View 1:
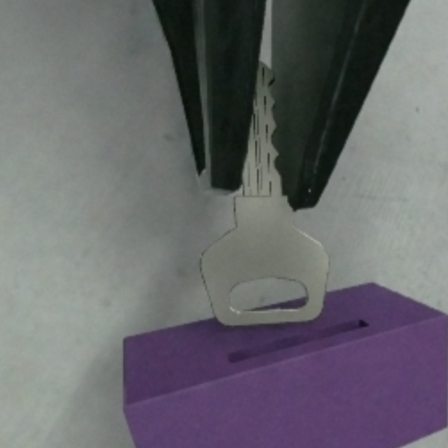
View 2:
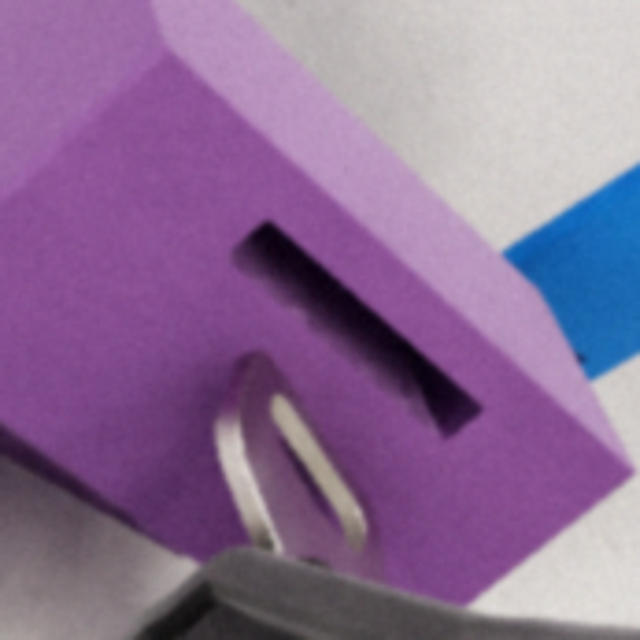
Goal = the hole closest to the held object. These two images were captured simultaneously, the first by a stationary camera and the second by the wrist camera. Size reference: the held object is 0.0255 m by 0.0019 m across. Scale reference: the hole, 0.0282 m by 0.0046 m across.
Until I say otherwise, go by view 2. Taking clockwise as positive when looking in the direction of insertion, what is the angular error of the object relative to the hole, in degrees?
12°
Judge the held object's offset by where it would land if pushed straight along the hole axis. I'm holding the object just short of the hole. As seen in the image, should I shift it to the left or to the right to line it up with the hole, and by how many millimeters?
To the right, 6.4 mm
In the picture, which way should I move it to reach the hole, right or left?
right
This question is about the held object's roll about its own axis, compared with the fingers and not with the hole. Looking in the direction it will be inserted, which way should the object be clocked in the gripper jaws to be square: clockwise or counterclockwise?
Counterclockwise
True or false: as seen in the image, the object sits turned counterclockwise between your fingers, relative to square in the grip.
False
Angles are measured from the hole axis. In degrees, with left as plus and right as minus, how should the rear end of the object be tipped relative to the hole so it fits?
-13°
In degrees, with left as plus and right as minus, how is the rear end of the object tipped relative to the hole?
+13°
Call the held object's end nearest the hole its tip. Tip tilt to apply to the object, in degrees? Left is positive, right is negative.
+13°
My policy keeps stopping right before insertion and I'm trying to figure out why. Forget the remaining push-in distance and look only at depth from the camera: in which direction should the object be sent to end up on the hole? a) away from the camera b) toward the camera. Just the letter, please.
b
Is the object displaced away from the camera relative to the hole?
Yes
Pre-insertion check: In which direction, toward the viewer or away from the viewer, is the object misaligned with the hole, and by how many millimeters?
Away from the viewer, 6.5 mm
